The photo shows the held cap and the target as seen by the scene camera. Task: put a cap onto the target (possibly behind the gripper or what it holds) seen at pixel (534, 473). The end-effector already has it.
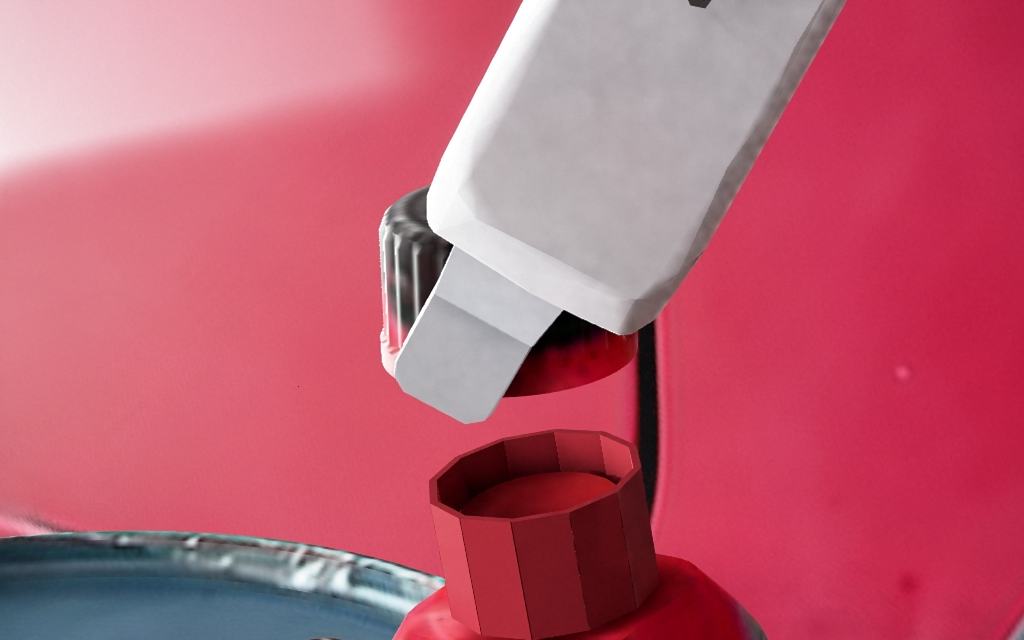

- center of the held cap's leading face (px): (510, 350)
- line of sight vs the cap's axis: 70°
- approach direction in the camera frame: [0.16, 0.92, 0.34]
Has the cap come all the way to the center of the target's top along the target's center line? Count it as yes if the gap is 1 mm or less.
no
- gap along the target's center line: 23.1 mm
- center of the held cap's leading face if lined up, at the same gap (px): (512, 353)
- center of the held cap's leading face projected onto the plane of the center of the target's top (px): (531, 470)
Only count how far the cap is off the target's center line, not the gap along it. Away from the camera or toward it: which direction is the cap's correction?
Toward the camera.
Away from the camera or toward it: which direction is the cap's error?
Away from the camera.
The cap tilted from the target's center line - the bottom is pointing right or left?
left
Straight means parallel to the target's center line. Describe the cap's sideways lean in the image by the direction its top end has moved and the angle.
Right, 6°
